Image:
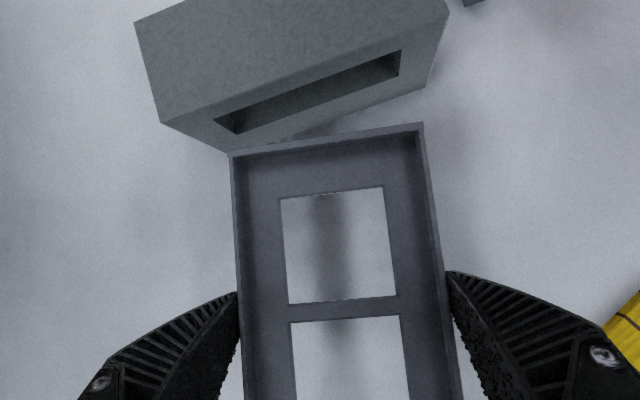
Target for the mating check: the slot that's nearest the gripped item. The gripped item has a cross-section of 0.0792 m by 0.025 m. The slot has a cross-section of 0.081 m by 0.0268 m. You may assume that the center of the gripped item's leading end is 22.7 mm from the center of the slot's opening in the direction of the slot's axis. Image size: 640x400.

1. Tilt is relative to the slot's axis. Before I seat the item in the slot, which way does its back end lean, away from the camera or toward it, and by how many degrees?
Toward the camera, by 3.5 degrees.

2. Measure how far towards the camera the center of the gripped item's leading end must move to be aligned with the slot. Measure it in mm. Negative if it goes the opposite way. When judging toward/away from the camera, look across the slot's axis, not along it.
0

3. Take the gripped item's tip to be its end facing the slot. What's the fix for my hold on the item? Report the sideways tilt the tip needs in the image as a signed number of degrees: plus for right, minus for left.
-11.3°

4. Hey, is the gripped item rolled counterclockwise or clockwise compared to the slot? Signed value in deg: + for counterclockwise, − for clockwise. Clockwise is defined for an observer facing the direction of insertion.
-0.6

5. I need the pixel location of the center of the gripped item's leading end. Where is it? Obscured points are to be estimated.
(325, 145)

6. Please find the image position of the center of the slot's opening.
(309, 96)

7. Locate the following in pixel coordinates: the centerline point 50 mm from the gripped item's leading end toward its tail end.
(338, 262)

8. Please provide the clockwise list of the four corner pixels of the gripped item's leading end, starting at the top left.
(226, 150), (423, 120), (417, 140), (247, 164)

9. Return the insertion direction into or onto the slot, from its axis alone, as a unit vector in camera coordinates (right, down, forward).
[-0.30, -0.95, 0.11]

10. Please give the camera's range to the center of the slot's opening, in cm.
17.0 cm

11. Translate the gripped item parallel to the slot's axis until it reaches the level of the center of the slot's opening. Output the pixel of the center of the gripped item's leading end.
(310, 96)

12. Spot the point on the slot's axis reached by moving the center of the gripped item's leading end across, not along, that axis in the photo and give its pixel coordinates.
(325, 145)
